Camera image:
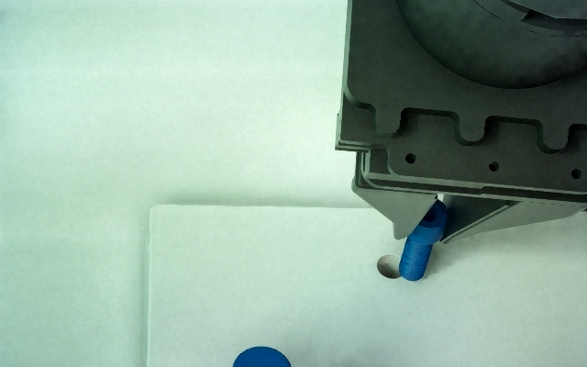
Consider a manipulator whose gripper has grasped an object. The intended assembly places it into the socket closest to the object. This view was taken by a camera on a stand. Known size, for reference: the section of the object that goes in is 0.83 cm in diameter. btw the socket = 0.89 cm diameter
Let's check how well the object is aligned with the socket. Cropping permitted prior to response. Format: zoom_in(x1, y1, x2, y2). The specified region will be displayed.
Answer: zoom_in(350, 200, 480, 330)
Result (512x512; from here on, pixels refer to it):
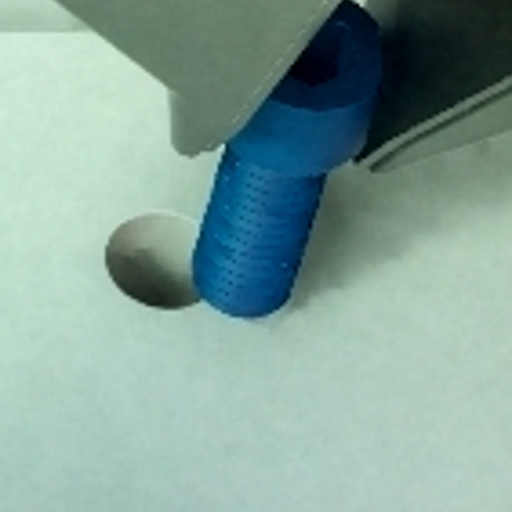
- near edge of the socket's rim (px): (152, 305)
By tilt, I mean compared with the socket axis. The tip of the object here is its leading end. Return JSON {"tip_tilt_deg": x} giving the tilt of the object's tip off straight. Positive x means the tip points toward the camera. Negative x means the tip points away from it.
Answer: {"tip_tilt_deg": 4}
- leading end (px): (241, 277)
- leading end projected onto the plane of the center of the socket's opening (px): (238, 287)
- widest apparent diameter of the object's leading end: 106 px
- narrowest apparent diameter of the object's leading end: 80 px
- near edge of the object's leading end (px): (231, 317)
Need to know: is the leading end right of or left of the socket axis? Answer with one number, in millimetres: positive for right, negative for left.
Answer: 6.1
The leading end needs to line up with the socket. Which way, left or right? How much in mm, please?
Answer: 6.1 mm left
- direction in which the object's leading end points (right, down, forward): [-0.11, 0.66, 0.74]
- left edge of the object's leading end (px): (188, 264)
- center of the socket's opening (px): (164, 259)
